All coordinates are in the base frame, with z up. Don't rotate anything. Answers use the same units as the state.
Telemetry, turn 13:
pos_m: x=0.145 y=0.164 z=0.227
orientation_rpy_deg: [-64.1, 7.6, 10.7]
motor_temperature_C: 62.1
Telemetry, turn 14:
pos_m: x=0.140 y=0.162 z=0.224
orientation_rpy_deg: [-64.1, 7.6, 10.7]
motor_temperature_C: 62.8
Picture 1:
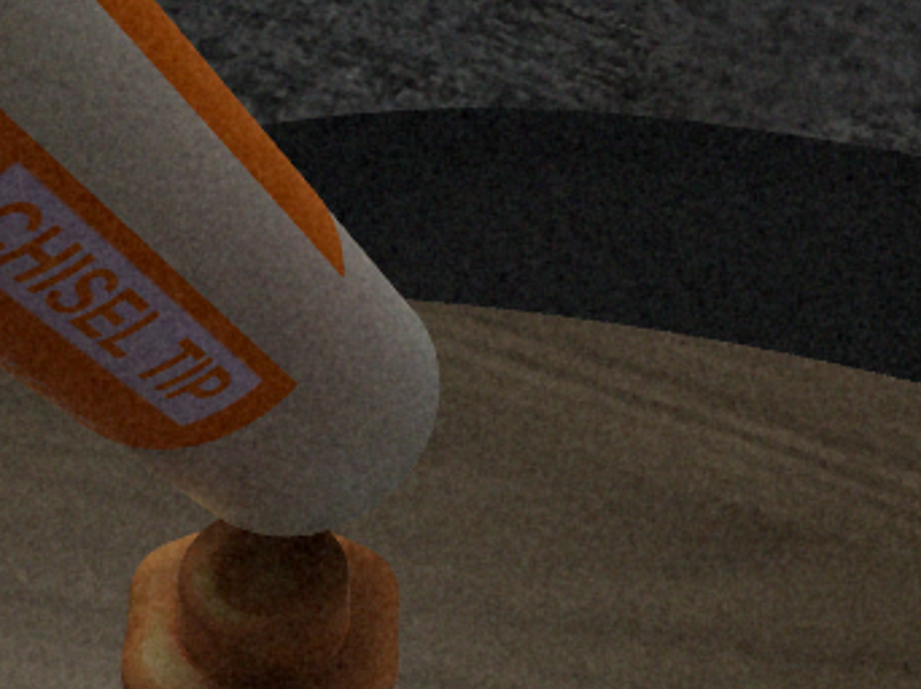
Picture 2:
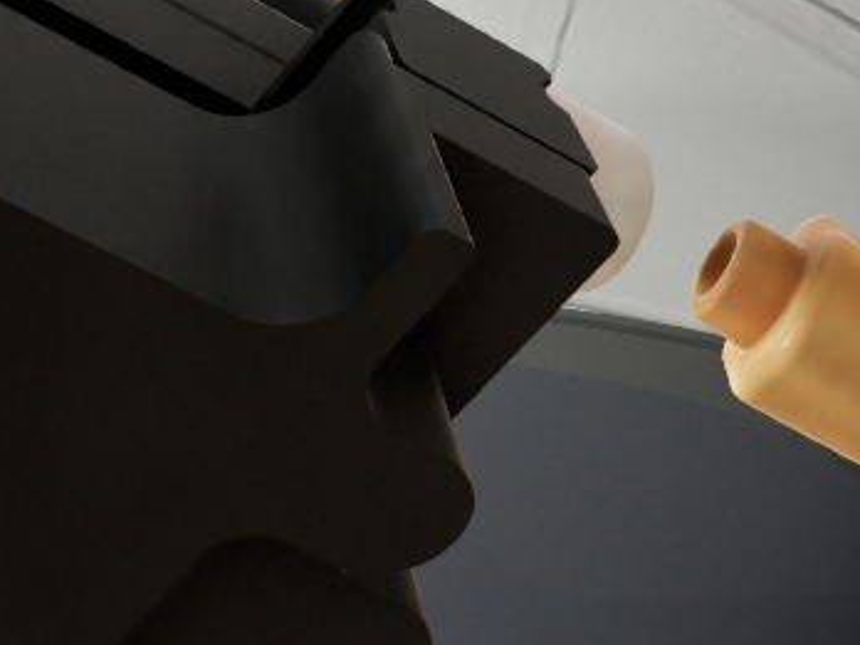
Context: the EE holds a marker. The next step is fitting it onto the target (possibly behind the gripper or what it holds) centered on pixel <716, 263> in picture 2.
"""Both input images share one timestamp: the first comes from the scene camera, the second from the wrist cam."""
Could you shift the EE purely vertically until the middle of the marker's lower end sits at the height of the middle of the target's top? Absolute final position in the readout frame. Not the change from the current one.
x=0.140 y=0.162 z=0.213

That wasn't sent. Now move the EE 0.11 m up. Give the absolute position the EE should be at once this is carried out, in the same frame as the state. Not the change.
x=0.140 y=0.162 z=0.334

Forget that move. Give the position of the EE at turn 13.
x=0.145 y=0.164 z=0.227
